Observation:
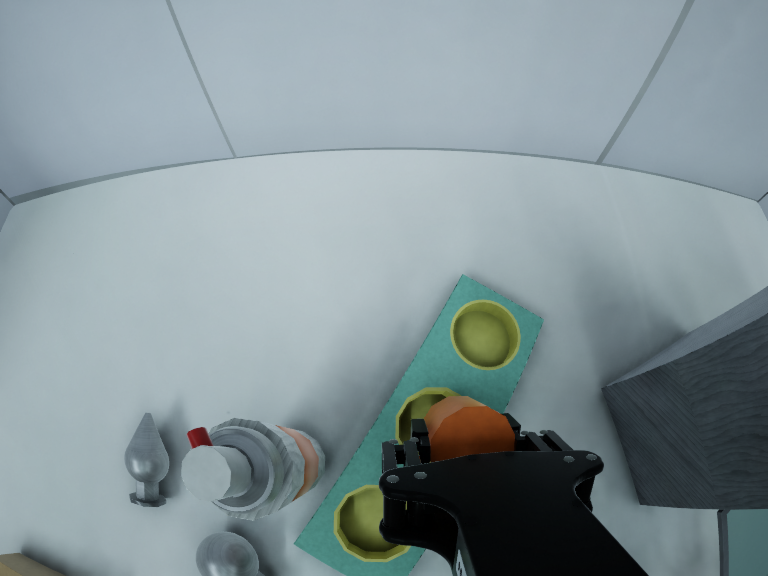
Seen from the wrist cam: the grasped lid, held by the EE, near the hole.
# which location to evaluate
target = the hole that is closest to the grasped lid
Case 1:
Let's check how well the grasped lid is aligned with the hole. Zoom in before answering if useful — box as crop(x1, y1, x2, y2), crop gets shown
crop(350, 350, 530, 530)
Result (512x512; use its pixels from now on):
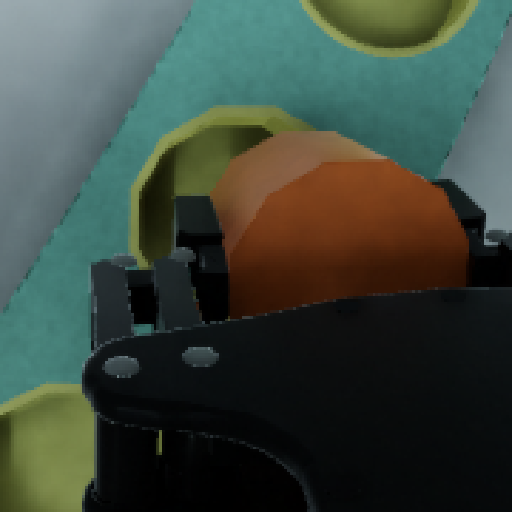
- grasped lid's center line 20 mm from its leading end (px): x=325, y=253
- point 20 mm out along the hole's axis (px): x=264, y=214
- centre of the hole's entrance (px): x=246, y=219
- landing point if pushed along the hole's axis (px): x=295, y=231
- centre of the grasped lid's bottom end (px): x=303, y=229

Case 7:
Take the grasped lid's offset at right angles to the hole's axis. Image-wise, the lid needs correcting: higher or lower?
Higher

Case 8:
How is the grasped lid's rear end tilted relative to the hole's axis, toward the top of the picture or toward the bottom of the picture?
down

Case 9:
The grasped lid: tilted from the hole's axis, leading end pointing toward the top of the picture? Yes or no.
yes
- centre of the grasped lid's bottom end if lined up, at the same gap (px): x=252, y=217
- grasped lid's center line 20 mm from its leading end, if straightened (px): x=326, y=225

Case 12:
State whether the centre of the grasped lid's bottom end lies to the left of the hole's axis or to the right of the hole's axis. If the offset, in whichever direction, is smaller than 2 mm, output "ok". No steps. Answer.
right

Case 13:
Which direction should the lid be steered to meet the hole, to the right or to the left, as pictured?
It should be steered to the left.
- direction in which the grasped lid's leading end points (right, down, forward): [-0.01, 0.17, 0.99]

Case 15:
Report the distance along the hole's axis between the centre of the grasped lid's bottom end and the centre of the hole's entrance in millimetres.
Hard to tell when looking along the axis: roughly 0 to 20 mm. A look from the side would settle it.
